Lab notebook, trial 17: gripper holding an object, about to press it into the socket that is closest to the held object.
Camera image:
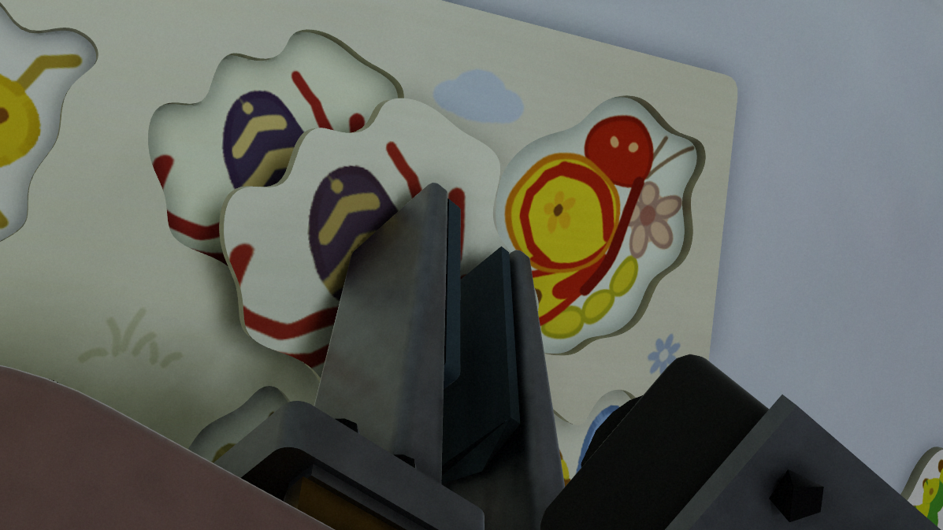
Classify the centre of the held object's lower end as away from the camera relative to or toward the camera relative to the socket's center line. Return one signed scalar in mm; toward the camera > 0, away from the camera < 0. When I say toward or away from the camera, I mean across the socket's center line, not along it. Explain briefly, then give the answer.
Leading end at (385, 276), socket at (307, 190)
Gap along the axis ≈ 28.5 mm
Pushed straight in, it lands at (335, 267)
Its miss has a component of 34.5 px away from the camera
Scale that way ≈ 4.5 px/mm
Offset = 34.5 / 4.5 = 7.7 mm
=> -7.7
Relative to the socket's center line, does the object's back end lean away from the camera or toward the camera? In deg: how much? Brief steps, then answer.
If it were straight, the object would be seen about 23° from end-on
It's seen about 23° from end-on
Its back end leans 23 - 23 = 0°
=> 0°
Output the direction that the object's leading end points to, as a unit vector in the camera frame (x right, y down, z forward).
[-0.47, -0.11, 0.87]
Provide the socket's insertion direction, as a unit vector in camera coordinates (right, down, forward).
[-0.47, -0.08, 0.88]
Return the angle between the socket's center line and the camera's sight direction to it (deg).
18
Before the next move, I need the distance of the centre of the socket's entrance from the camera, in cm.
20.7 cm
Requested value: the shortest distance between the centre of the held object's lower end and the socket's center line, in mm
17.5
